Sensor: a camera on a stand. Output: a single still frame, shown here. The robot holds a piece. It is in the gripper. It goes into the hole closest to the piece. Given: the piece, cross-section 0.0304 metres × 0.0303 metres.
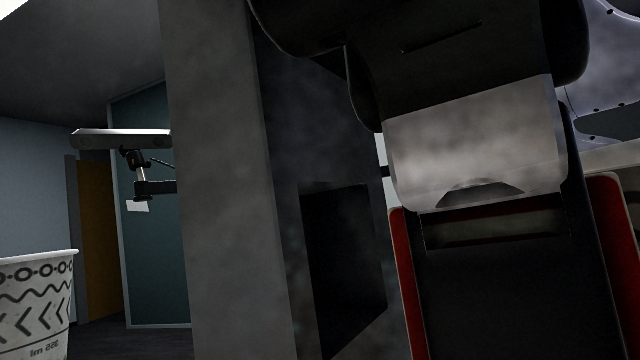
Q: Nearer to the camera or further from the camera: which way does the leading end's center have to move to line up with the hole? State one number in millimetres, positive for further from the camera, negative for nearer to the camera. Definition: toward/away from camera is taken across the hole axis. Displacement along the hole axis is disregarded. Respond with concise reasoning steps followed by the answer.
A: Leading end at (423, 283), hole at (349, 254)
Gap along the axis ≈ 13.8 mm
Pushed straight in, it lands at (361, 285)
Its miss has a component of 8.6 px further from the camera
Scale that way ≈ 2.08 px/mm
Offset = 8.6 / 2.08 = 4.1 mm
Answer: -4.1
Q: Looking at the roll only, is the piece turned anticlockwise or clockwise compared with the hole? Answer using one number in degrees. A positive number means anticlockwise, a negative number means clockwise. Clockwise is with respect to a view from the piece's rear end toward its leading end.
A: -3
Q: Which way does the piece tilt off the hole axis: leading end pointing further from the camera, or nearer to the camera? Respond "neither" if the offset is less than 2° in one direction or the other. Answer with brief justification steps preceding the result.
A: Leading end at (423, 283)
30 mm back along its center line: (617, 274)
If it were straight, that would be at (618, 277)
The difference has a component of 0.7 px further from the camera
At about 1.27 px/mm, that's 0.7 / 1.27 = 0.6 mm
Its rear end leans asin(0.6 / 30) = 1° that way, so its leading end points nearer to the camera
Answer: neither
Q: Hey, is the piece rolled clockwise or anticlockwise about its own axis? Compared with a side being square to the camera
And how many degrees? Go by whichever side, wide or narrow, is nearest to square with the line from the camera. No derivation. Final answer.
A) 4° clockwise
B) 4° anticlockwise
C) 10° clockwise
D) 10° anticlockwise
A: D
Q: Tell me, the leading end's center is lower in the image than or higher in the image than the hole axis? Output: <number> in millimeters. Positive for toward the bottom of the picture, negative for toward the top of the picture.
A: 6.6
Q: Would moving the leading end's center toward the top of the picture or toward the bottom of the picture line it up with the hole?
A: up
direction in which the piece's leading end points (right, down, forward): [-0.85, 0.20, 0.49]
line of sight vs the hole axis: 63°
